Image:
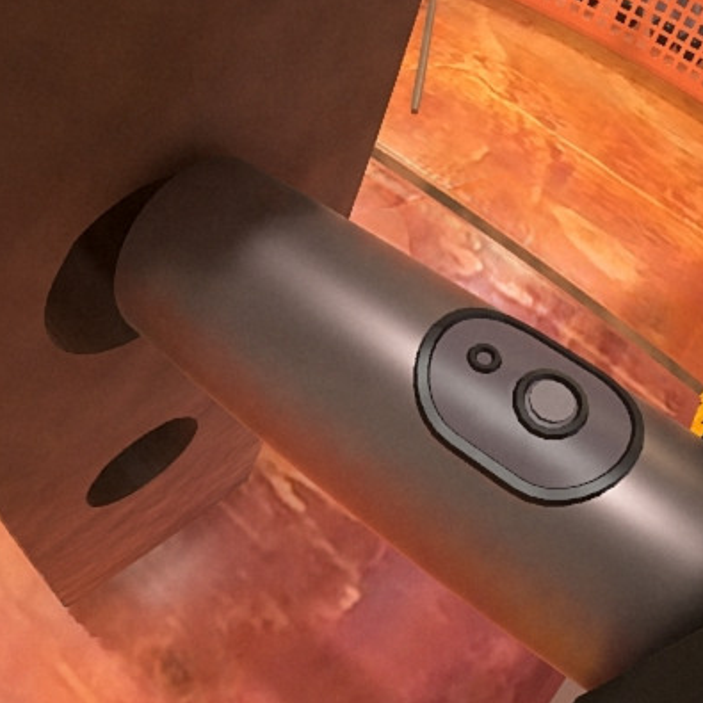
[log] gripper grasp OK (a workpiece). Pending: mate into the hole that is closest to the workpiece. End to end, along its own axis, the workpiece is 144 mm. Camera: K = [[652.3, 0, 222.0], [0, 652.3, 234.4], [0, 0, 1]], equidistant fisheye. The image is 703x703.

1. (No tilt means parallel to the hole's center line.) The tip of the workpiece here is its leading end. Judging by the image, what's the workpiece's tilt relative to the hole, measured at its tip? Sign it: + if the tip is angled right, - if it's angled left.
-7°
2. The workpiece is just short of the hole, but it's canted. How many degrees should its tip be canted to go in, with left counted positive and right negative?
-7°
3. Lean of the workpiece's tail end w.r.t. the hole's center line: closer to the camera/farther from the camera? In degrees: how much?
Closer, 9°
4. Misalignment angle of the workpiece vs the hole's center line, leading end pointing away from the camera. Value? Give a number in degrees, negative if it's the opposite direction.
9
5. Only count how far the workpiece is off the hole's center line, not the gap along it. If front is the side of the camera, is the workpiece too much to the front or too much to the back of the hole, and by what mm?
Too much to the front, 2.7 mm.
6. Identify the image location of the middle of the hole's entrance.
(145, 269)
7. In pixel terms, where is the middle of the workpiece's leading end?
(196, 248)
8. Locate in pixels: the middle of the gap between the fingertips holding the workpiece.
(663, 634)
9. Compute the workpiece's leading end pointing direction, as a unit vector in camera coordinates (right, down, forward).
[-0.68, -0.46, 0.57]
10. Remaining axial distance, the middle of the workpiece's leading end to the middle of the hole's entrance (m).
0.0041 m
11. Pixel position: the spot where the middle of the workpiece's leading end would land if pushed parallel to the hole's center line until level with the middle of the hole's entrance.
(174, 226)
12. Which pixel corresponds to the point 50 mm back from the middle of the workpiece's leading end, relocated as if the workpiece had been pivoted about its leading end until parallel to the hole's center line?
(534, 582)
